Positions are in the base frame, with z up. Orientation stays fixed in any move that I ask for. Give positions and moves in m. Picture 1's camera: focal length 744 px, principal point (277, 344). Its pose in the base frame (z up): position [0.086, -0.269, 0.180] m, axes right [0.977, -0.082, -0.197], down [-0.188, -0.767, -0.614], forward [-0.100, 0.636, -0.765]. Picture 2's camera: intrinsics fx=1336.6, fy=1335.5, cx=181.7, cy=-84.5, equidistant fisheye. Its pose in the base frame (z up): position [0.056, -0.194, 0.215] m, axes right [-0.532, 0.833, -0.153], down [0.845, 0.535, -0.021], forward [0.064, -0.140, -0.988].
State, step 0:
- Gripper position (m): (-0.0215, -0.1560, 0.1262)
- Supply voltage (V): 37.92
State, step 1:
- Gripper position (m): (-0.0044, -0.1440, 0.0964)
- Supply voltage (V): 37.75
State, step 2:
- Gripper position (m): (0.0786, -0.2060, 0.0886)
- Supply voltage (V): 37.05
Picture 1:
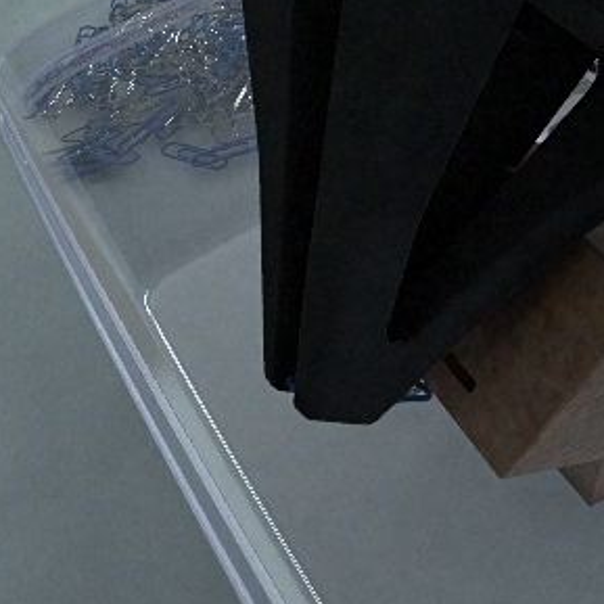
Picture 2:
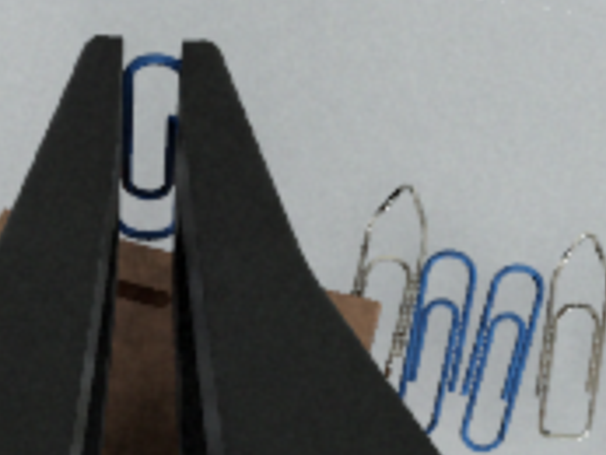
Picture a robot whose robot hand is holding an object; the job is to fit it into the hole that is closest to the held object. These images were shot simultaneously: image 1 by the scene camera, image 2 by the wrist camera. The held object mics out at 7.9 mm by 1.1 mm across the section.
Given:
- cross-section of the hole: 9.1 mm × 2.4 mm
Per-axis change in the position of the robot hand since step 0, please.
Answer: (0.1001, -0.0500, -0.0376)
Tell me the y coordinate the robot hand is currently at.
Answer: -0.2060 m
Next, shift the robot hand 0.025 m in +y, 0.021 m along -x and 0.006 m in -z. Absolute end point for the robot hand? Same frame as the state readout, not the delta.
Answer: (0.0576, -0.1810, 0.0826)
